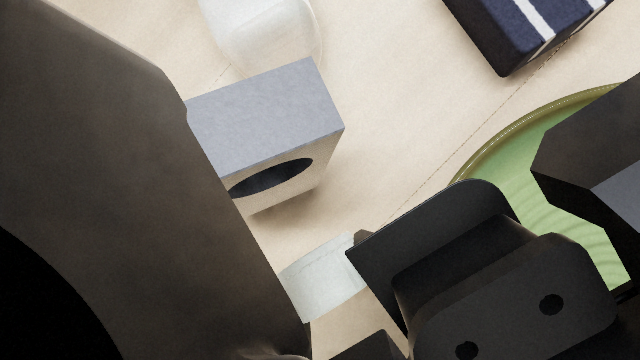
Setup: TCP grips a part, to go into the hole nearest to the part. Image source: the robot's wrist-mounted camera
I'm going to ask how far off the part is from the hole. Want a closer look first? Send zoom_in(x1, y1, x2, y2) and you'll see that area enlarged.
zoom_in(170, 50, 450, 330)
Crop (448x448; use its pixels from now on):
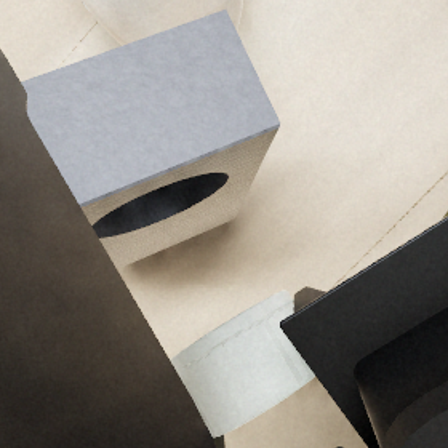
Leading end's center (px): (227, 325)
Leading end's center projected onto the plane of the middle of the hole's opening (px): (173, 200)
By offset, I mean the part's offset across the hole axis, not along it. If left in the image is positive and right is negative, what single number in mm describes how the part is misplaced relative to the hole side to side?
-3 mm
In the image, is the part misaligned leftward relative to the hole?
No
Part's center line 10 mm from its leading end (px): (250, 364)
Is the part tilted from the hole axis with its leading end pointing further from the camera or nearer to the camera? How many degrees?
6 degrees further
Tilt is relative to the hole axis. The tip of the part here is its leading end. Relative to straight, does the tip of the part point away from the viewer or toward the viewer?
away
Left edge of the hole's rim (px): (89, 236)
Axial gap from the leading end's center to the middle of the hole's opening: 0.033 m
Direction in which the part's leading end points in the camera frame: [-0.52, -0.82, 0.23]
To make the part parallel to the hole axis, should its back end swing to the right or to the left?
Left
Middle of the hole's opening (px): (160, 206)
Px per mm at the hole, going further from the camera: 0.8
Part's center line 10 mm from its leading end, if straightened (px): (245, 366)
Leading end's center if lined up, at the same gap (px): (214, 332)
